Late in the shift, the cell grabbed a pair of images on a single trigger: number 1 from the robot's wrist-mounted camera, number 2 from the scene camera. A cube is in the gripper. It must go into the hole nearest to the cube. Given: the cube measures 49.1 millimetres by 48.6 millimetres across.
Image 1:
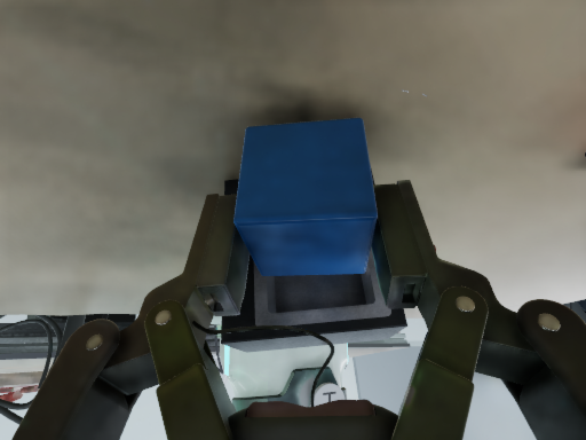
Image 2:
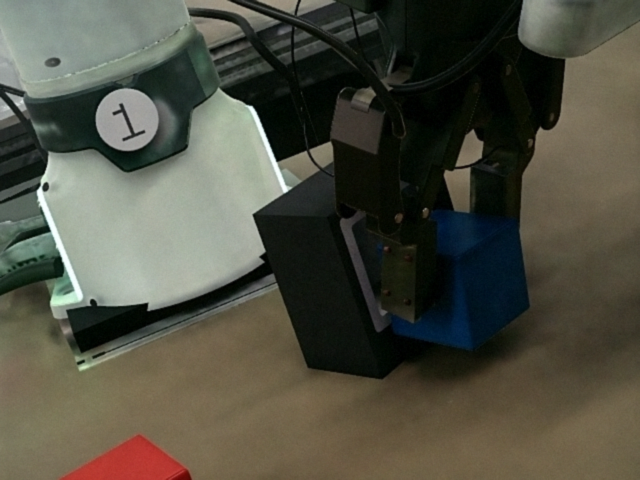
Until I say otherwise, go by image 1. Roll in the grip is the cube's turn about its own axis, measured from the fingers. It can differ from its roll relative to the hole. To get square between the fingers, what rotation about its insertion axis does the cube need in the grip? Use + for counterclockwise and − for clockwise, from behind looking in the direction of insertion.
2°
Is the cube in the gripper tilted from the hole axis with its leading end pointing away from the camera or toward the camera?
Toward
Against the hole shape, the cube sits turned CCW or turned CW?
CW
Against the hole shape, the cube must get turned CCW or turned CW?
CCW
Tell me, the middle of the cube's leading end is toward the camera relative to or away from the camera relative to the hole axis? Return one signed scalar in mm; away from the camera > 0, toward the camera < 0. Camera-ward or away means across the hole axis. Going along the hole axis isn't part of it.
12.4
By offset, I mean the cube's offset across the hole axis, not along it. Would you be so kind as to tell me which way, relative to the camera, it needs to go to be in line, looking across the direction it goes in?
Toward the camera
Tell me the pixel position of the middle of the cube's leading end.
(311, 230)
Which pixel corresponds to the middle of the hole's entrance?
(315, 258)
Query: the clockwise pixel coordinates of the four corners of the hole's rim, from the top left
(263, 219), (357, 208), (376, 303), (267, 314)
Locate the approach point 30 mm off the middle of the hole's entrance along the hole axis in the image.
(313, 233)
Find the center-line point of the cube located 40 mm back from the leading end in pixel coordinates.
(305, 180)
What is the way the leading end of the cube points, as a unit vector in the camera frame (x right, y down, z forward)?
[0.11, 0.53, 0.84]
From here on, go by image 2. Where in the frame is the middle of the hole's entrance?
(397, 248)
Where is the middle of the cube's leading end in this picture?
(414, 270)
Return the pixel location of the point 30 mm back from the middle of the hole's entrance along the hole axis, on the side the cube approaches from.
(444, 250)
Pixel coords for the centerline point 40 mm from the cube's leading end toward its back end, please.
(480, 281)
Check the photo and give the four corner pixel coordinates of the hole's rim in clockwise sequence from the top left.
(350, 226), (414, 180), (441, 268), (381, 317)
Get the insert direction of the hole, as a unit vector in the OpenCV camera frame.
[-0.70, -0.03, 0.71]
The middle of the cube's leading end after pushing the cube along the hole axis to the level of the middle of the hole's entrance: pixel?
(405, 269)
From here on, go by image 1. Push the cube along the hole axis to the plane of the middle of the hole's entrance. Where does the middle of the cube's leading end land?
(312, 235)
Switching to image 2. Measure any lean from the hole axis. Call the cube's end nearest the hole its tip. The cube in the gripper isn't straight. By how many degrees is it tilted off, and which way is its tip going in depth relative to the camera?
3°, tip toward the camera
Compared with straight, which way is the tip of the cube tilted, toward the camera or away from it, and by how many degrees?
Toward the camera, 3°
